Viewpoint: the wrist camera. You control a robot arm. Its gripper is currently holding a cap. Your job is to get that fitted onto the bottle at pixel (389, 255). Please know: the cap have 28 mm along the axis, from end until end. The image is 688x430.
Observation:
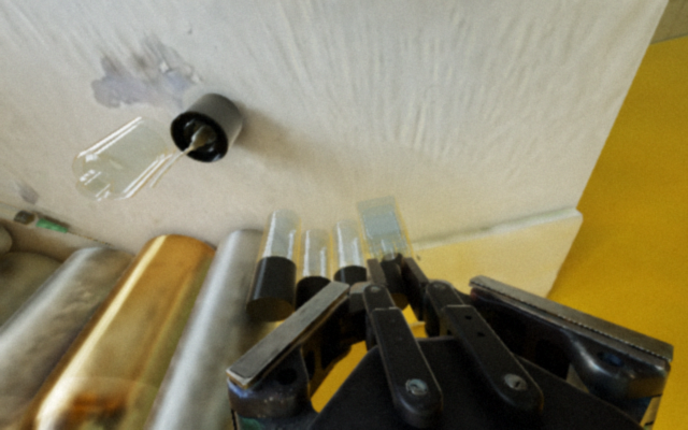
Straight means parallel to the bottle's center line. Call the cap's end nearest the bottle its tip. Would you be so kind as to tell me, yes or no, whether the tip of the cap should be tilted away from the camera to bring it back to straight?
No
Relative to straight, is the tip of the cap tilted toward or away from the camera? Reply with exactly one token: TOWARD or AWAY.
AWAY
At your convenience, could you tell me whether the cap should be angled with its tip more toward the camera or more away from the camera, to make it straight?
Toward
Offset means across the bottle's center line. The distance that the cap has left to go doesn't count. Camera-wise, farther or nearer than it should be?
Nearer
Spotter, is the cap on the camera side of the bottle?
Yes
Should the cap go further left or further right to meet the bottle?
right
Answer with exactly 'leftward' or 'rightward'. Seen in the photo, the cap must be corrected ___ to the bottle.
rightward
